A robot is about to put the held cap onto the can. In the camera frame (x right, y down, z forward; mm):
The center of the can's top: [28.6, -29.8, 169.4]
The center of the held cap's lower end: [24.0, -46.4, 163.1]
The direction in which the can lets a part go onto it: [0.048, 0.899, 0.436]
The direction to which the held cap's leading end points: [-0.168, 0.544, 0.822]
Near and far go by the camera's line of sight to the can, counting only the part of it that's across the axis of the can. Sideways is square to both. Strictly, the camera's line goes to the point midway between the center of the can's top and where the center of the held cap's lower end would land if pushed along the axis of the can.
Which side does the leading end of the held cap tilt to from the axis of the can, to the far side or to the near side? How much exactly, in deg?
29° to the far side
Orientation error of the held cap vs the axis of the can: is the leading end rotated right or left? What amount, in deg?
16° left
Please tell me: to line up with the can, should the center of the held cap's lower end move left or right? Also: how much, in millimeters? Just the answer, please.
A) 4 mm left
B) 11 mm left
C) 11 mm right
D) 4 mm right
D
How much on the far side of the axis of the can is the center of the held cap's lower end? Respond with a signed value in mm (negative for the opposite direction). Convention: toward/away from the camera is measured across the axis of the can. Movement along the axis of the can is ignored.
1
